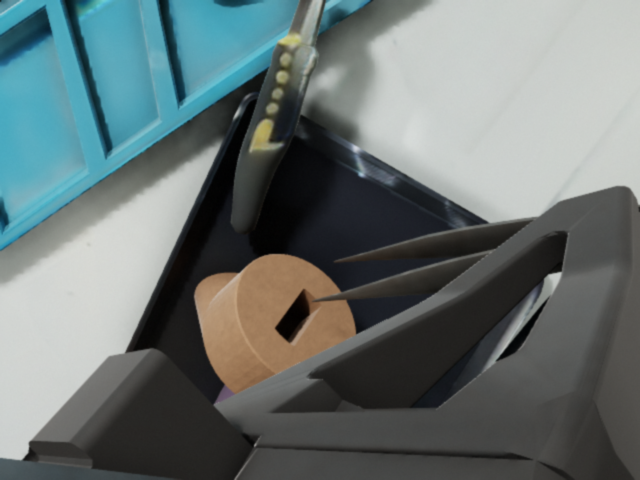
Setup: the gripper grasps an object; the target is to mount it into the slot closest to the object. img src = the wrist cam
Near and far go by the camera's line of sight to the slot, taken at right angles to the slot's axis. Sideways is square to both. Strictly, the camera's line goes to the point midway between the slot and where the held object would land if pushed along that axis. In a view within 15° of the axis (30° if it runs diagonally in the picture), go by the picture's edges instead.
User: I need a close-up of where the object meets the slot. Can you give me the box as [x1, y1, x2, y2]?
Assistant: [210, 140, 470, 400]
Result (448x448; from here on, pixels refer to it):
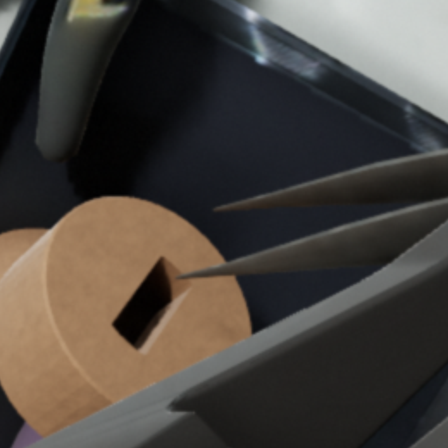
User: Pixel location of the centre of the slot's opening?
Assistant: (153,304)
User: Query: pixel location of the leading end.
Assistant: (195,243)
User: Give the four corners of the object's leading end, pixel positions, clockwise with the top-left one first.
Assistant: (212,207), (216,210), (177,279), (174,277)
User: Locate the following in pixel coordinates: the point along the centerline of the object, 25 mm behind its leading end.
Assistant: (295,226)
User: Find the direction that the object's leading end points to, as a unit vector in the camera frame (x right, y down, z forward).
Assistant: [-0.57, 0.14, 0.81]
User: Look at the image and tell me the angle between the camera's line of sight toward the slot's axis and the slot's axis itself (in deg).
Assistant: 43°
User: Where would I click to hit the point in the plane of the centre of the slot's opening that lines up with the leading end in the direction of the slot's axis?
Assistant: (155,275)
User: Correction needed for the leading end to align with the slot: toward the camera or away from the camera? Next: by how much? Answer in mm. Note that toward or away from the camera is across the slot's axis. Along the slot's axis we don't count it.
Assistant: Toward, 4.3 mm
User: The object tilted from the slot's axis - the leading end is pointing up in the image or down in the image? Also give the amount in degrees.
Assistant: Up, 17°
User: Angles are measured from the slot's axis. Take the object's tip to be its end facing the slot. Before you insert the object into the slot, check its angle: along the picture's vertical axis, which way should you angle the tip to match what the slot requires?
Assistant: Down
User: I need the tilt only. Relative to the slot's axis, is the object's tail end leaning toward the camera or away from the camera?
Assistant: Toward
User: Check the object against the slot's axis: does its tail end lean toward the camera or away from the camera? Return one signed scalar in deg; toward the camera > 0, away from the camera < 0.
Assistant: 15
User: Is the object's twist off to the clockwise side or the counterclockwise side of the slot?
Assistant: counterclockwise
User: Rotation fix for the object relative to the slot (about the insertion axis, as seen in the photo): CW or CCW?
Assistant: CW
